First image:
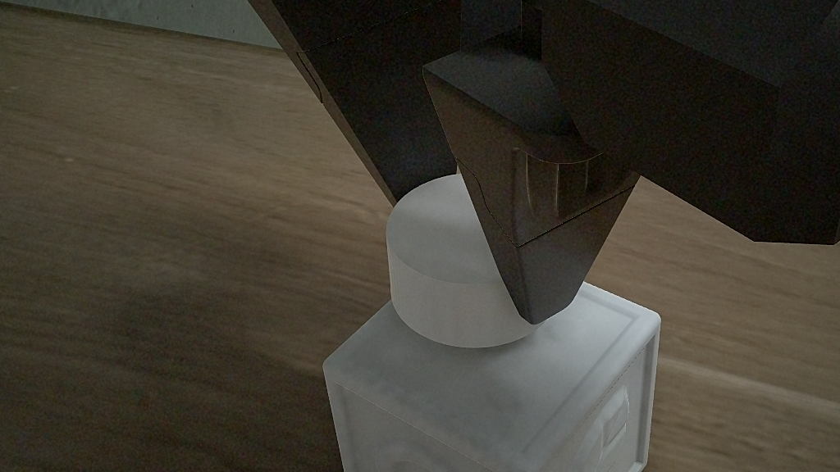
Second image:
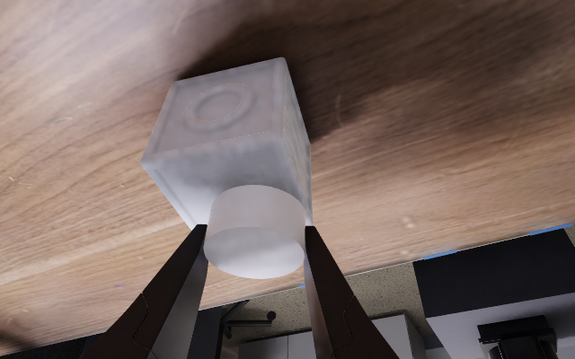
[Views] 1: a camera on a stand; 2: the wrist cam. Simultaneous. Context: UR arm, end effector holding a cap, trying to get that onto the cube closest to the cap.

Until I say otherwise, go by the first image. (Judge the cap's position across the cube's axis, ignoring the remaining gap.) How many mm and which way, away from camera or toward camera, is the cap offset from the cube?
10 mm away from the camera.

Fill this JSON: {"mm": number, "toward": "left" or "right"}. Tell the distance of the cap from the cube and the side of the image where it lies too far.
{"mm": 3, "toward": "left"}
